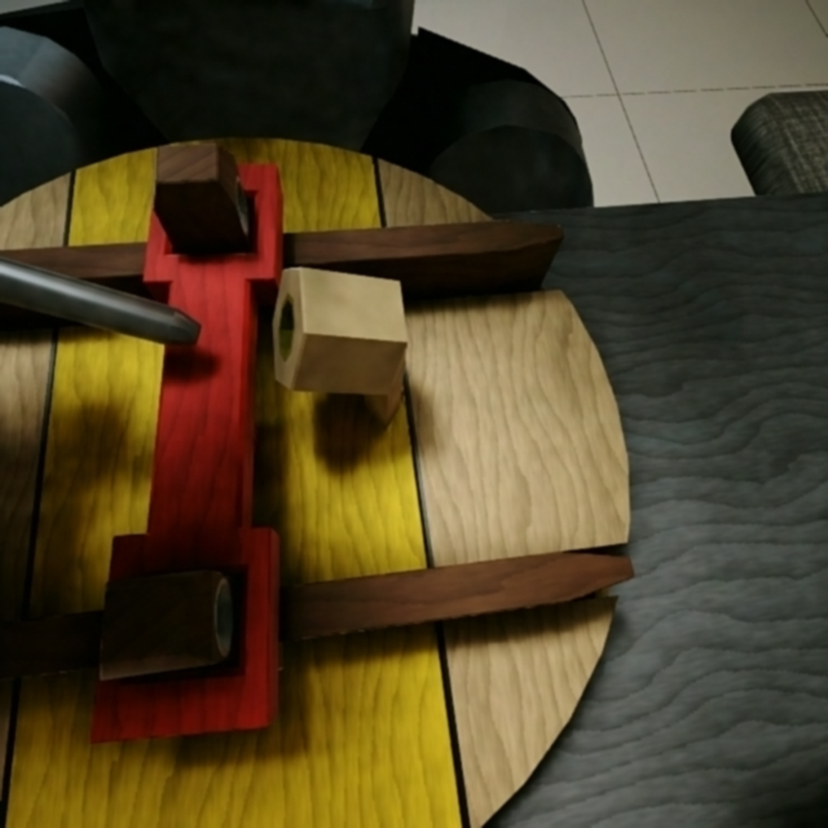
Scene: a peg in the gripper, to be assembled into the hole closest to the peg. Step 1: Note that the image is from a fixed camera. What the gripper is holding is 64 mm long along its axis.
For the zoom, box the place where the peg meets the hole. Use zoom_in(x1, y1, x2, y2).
zoom_in(0, 150, 330, 480)
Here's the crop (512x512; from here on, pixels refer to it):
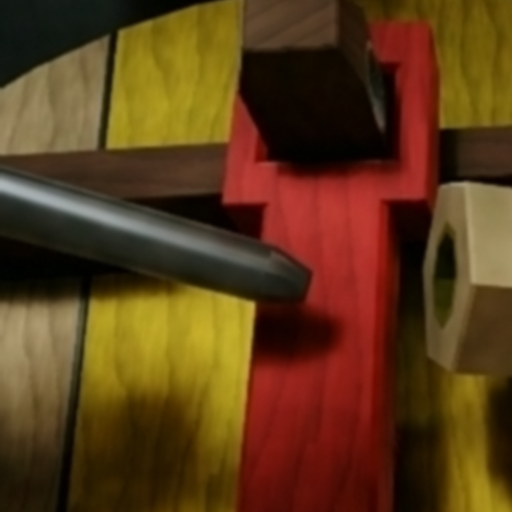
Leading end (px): (309, 286)
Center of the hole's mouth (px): (444, 275)
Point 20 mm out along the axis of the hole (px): (281, 260)
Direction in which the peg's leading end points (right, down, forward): [0.90, 0.24, 0.36]
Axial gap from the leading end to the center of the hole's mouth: 16.5 mm
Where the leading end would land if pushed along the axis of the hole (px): (441, 296)
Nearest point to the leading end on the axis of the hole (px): (311, 263)
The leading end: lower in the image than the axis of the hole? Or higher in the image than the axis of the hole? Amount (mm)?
Lower, 2.8 mm
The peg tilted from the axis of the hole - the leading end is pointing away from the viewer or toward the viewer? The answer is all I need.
Toward
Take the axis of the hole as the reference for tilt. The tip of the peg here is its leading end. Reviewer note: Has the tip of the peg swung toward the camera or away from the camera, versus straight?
The tip has swung 6.8° toward the camera.
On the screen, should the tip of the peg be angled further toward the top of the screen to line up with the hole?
Yes
